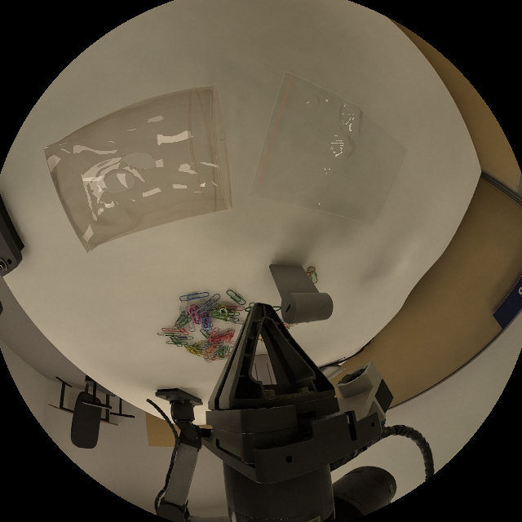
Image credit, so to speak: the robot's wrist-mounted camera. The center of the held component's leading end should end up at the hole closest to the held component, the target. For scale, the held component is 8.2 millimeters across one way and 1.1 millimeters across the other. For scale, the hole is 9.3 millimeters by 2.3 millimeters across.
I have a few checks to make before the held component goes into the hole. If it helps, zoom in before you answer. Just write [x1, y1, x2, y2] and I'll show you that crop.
[250, 260, 350, 360]
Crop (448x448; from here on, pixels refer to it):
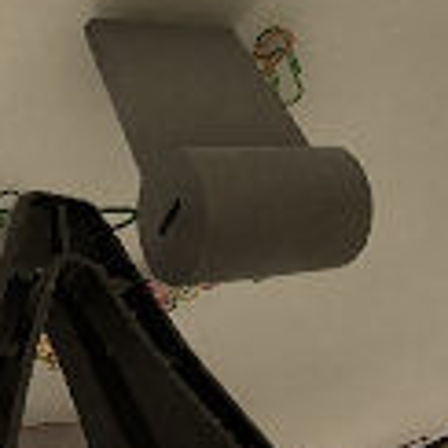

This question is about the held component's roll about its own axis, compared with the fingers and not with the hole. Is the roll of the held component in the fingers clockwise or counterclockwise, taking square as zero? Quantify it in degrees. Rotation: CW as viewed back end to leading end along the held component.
Can't tell exactly from this view: somewhere between 6 deg clockwise and 30 deg counterclockwise. I'd look again from closer, or from another side.

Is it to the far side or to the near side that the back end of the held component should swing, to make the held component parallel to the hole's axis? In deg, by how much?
Far side, 8 deg

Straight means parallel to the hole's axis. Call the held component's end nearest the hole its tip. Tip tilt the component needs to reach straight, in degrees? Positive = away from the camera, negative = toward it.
-8°

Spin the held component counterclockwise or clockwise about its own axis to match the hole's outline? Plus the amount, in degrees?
Can't tell exactly from this view: somewhere between 2 deg clockwise and 34 deg counterclockwise. A closer look or another angle would help.

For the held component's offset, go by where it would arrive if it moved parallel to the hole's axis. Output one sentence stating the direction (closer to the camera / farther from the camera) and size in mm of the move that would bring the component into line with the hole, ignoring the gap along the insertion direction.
Move it 7 mm closer to the camera.

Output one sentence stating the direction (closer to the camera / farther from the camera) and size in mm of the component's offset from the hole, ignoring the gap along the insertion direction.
The component is 7 mm farther from the camera.

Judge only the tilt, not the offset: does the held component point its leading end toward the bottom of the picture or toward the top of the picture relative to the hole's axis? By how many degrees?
Down, 1 deg

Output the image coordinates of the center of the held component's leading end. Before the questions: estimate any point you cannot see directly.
(134, 219)

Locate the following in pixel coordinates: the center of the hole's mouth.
(169, 218)

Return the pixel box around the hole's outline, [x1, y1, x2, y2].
[157, 196, 182, 240]

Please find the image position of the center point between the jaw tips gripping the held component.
(42, 215)

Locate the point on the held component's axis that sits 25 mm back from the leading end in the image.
(9, 221)

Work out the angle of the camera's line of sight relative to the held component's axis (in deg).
54 deg

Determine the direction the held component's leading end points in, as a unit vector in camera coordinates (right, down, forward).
[0.86, 0.11, 0.50]

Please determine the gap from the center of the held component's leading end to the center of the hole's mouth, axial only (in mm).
3 mm

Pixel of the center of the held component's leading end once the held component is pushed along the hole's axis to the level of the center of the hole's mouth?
(149, 218)
